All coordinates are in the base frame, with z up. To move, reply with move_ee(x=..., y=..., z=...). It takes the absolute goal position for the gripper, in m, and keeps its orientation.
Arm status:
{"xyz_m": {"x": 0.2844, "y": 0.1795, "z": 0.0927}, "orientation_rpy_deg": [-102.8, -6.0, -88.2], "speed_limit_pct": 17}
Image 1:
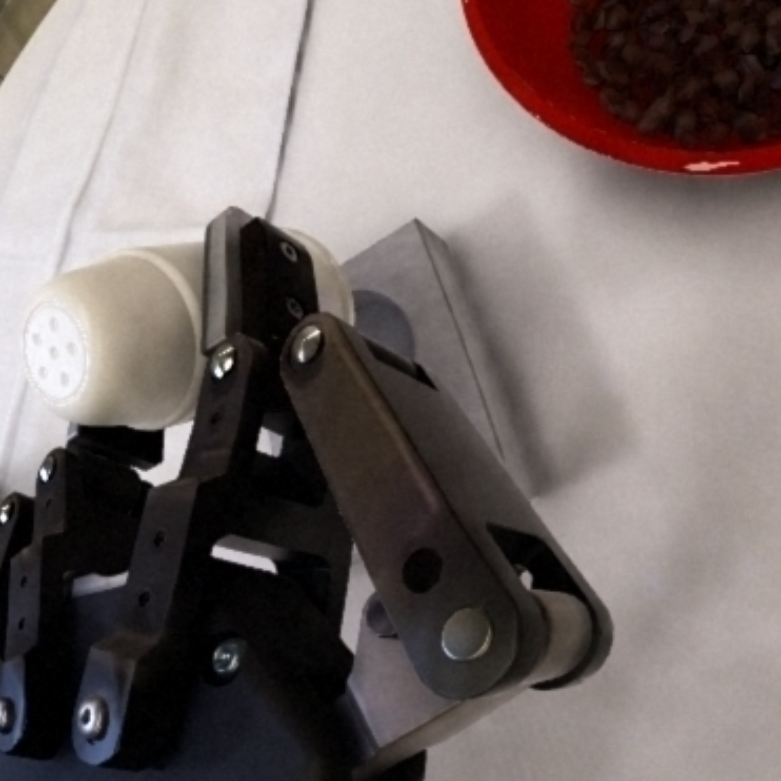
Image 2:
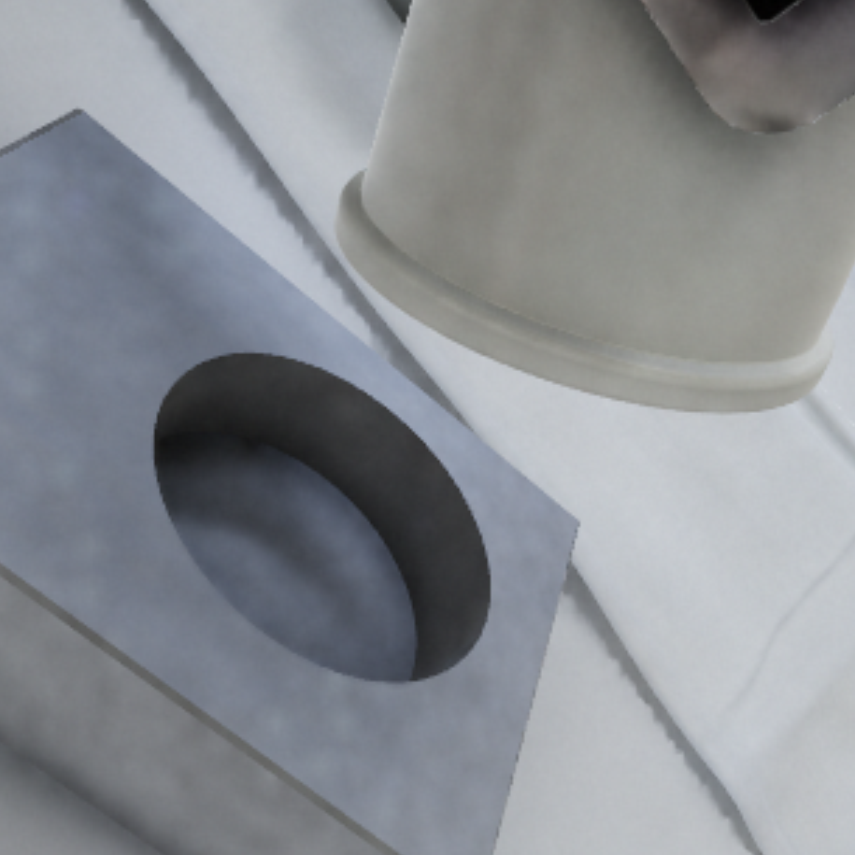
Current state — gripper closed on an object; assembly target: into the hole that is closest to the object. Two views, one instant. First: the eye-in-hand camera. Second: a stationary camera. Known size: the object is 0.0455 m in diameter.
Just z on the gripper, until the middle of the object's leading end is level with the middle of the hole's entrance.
move_ee(x=0.2844, y=0.1795, z=0.0496)
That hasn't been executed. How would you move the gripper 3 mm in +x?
move_ee(x=0.2874, y=0.1795, z=0.0927)
